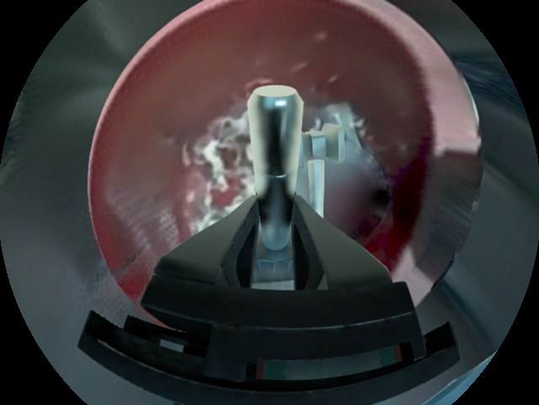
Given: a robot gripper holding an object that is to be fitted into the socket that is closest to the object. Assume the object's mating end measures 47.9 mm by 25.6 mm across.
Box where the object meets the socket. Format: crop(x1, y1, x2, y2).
crop(130, 30, 460, 360)
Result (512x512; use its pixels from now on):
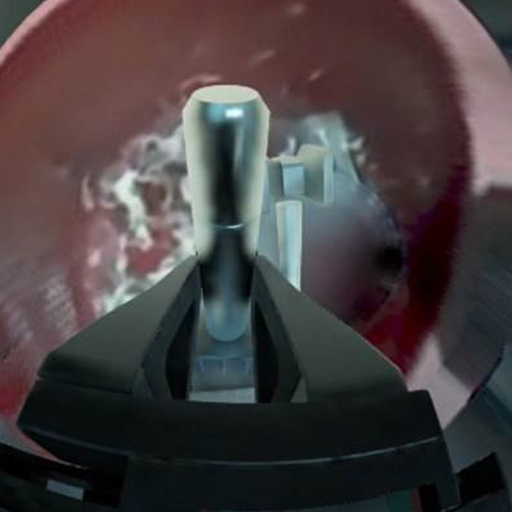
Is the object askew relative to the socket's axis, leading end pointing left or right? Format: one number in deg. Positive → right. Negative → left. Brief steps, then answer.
Leading end at x=225, y=354
50 mm back along its center line: x=226, y=309
If it were straight, that would be at x=228, y=315
The difference has a component of 3.0 px left
At about 2.41 px/mm, that's 3.0 / 2.41 = 1.2 mm
Its rear end leans asin(1.2 / 50) = 1° that way, so its leading end points right
Answer: 1
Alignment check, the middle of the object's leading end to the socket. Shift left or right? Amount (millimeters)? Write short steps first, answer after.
Leading end at x=225, y=354, socket at x=230, y=366
Gap along the axis ≈ 22.0 mm
Pushed straight in, it lands at x=225, y=365
Its miss has a component of 5.7 px left
Scale that way ≈ 1.58 px/mm
Offset = 5.7 / 1.58 = 3.6 mm
Answer: Right, 3.6 mm
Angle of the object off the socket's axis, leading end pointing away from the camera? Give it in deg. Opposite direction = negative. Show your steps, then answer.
If it were straight, the object would be seen about 19° from end-on
It's seen about 22° from end-on
Its rear end leans 22 - 19 = 3° farther from the camera, so its leading end points closer to the camera
Answer: -3
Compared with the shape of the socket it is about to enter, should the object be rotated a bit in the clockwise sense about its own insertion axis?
No
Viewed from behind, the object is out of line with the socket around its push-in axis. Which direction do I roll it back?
Counterclockwise
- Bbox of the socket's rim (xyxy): [188, 340, 275, 392]
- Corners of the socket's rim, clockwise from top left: x=188, y=346, x=268, y=340, x=275, y=385, x=189, y=392
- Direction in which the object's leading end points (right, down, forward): [0.02, 0.63, 0.78]
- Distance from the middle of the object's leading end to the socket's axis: 3.6 mm
